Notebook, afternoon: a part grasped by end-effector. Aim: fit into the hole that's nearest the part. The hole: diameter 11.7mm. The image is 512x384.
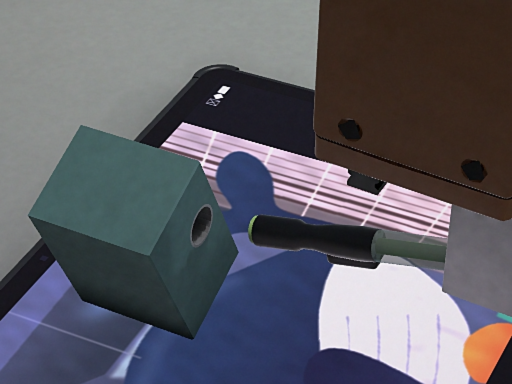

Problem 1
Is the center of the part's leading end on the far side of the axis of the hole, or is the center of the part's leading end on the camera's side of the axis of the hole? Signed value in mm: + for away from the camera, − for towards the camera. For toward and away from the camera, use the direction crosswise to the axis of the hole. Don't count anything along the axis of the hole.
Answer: 5

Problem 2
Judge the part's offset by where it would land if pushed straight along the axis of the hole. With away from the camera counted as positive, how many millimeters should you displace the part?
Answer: -5 mm

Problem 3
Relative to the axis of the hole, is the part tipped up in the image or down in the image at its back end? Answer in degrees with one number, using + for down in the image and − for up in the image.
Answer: -8.9

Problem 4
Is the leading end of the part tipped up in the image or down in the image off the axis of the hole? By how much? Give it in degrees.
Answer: 8.9° down

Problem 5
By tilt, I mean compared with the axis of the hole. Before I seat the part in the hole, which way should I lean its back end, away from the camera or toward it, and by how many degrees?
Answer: Away from the camera, by 9.0 degrees.

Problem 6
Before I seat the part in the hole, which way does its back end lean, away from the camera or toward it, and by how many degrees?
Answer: Toward the camera, by 9.0 degrees.

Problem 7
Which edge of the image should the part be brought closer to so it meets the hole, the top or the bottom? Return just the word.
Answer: bottom

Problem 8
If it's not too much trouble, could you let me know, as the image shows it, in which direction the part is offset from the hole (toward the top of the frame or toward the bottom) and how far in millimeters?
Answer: Toward the top of the frame, 4 mm

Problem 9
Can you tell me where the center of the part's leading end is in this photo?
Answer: [255, 229]

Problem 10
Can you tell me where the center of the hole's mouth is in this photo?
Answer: [201, 225]

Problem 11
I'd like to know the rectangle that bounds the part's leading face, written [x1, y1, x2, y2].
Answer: [247, 213, 263, 245]

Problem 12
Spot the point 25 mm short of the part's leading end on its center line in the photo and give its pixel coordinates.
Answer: [330, 239]

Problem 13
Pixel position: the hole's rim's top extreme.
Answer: [207, 206]

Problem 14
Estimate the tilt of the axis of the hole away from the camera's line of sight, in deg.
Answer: 66.1

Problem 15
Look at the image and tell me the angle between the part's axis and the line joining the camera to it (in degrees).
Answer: 59.5

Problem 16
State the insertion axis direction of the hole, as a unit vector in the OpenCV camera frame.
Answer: [-0.88, -0.27, 0.38]

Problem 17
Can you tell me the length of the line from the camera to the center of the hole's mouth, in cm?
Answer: 46.0 cm

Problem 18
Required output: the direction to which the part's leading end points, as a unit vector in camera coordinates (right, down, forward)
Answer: [-0.85, -0.10, 0.51]

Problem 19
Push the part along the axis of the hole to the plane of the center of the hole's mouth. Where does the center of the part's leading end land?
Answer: [211, 215]
